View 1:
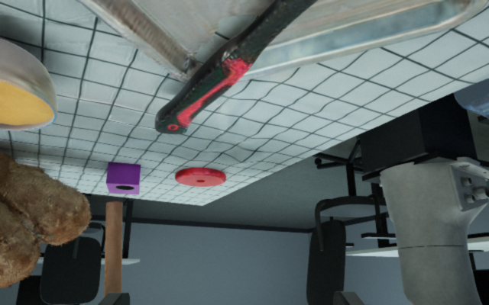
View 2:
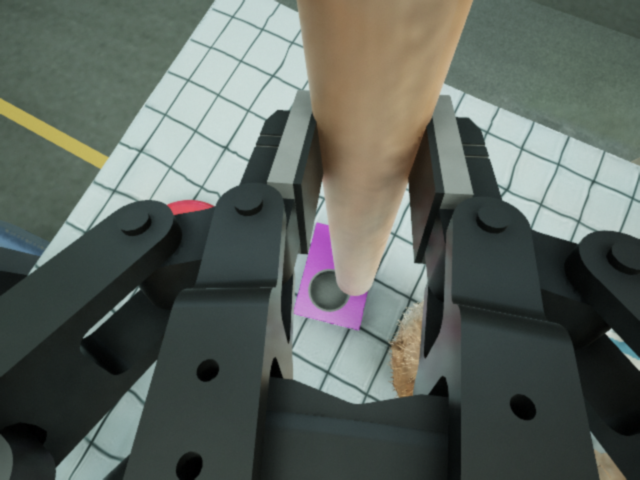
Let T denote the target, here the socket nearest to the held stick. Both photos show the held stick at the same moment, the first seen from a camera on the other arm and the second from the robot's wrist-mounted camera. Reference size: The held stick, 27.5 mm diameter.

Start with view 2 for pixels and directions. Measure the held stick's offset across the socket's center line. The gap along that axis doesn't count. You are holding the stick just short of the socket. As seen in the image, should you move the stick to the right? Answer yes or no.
No

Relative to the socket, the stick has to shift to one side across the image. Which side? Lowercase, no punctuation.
left

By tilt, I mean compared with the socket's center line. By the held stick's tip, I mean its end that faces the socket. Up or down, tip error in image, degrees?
Down 4.7°

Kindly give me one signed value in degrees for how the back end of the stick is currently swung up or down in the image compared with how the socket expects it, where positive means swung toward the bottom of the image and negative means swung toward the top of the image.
-4.7°

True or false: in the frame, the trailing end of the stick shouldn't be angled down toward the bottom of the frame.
False

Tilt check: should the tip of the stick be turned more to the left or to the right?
left

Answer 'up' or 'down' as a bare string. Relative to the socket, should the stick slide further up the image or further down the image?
down

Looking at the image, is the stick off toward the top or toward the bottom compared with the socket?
It's off toward the top of the image.
